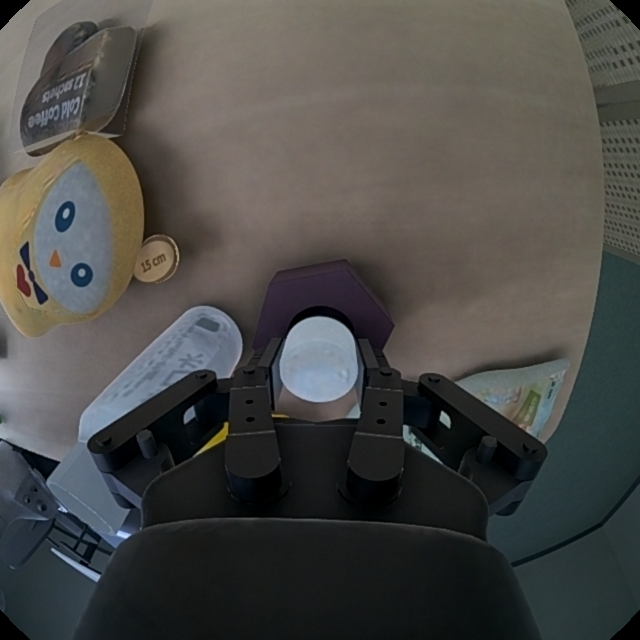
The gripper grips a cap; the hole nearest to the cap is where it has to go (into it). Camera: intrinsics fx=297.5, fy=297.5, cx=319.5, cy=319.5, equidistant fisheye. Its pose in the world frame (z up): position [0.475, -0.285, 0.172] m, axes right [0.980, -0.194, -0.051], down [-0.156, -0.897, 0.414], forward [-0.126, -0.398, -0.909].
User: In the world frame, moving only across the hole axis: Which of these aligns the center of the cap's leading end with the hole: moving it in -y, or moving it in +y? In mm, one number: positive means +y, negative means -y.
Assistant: 1.6
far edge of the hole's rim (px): (318, 366)
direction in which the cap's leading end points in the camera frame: [0.05, -0.43, 0.90]
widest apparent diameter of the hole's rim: 68 px
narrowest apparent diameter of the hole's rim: 61 px
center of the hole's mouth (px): (321, 337)
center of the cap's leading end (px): (320, 347)
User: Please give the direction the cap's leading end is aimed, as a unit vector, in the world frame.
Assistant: [0.00, 0.02, -1.00]
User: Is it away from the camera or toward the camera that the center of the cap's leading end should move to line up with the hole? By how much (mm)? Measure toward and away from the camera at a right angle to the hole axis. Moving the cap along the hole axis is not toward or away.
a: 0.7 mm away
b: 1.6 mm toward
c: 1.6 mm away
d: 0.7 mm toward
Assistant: b
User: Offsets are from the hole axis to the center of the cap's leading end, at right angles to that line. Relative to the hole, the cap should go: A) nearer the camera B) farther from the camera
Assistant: A
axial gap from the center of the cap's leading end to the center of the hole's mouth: 7.4 mm
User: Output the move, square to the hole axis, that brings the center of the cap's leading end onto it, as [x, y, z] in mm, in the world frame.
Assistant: [0.3, 1.6, 0.0]
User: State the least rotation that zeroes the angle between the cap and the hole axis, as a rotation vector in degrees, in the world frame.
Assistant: [-1, 0, 0]
